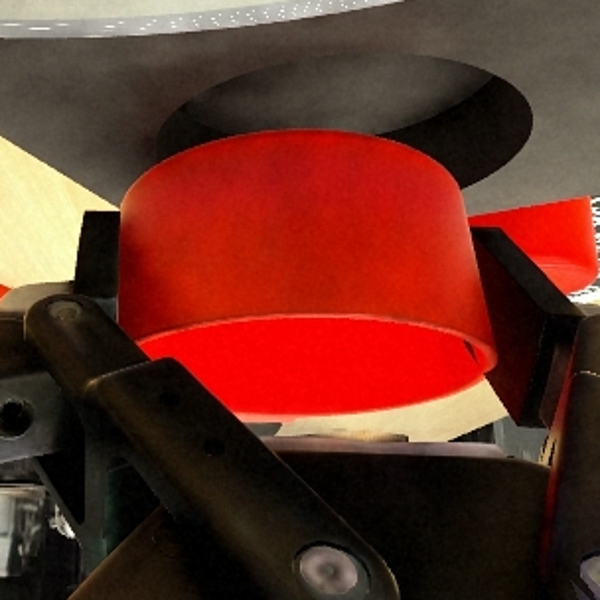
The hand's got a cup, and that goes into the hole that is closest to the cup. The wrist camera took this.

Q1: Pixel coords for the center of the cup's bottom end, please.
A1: x=284, y=210
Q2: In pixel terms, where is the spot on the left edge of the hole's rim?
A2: x=156, y=165
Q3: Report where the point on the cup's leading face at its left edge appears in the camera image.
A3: x=126, y=221
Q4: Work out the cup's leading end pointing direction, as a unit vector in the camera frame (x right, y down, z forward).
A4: [0.03, -0.88, 0.47]
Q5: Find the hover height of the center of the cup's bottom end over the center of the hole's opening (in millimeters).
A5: 11
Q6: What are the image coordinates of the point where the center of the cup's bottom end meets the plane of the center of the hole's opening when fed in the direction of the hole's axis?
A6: x=281, y=162
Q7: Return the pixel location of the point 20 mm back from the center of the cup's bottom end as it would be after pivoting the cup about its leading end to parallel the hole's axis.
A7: x=289, y=302
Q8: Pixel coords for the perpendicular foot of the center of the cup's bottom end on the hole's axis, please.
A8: x=338, y=201
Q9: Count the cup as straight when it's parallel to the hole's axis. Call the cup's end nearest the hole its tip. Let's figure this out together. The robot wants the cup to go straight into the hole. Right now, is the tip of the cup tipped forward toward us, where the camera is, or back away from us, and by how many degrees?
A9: Back away from us, 4 degrees.
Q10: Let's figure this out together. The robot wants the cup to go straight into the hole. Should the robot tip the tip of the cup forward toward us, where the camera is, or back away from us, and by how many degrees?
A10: Forward toward us, 4 degrees.
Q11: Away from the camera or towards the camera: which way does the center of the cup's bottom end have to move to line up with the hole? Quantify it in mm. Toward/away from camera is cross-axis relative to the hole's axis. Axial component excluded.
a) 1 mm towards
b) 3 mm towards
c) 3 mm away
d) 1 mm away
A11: b
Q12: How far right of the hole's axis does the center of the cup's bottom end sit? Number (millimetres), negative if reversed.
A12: -11
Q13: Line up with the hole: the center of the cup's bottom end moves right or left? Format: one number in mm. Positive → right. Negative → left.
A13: 11
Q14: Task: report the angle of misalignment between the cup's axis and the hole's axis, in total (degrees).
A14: 4
